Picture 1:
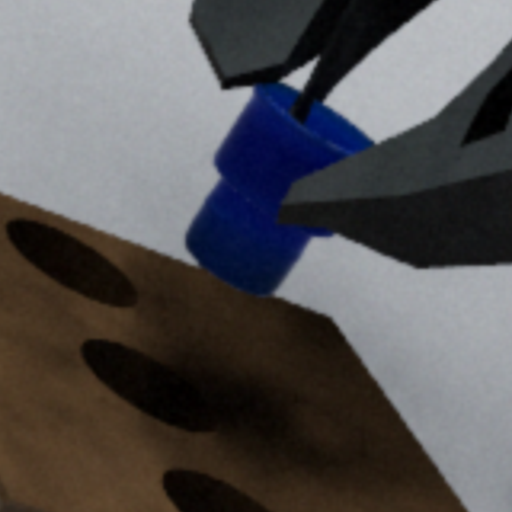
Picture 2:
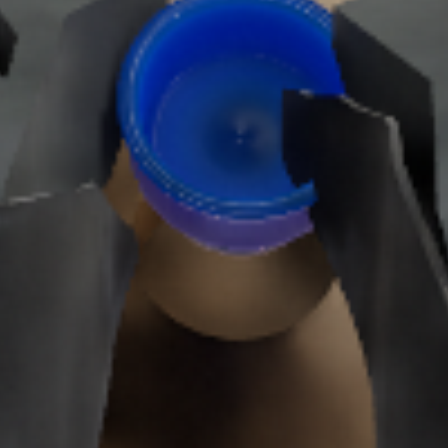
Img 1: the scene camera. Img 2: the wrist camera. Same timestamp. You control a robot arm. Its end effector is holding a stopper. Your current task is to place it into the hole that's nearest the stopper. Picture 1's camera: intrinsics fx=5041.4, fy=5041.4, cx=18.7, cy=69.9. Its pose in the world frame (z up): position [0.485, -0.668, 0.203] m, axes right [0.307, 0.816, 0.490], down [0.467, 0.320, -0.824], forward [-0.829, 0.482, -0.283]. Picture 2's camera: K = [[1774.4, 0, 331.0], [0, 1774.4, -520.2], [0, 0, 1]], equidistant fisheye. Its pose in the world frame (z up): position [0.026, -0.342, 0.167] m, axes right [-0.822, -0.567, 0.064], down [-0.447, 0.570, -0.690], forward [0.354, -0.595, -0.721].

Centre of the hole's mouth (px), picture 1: (149, 385)
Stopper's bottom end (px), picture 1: (224, 271)
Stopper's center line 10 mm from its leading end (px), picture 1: (274, 195)
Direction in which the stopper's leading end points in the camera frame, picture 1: [-0.52, 0.82, 0.23]
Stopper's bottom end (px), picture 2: (239, 186)
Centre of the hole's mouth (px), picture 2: (237, 240)
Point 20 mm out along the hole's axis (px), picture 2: (242, 150)
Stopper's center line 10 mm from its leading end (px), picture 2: (242, 143)
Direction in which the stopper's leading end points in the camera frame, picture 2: [-0.07, 0.64, 0.76]
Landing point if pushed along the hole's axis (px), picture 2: (236, 251)
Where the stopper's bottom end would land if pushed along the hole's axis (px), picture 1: (154, 385)
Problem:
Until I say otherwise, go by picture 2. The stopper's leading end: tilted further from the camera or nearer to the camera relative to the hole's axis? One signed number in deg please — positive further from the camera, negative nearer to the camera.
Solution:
3.6
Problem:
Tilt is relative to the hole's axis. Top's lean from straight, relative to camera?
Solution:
3.6° toward the camera.
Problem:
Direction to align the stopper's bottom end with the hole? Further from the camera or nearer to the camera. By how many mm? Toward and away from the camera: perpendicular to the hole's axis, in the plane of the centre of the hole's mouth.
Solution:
Further, 1 mm
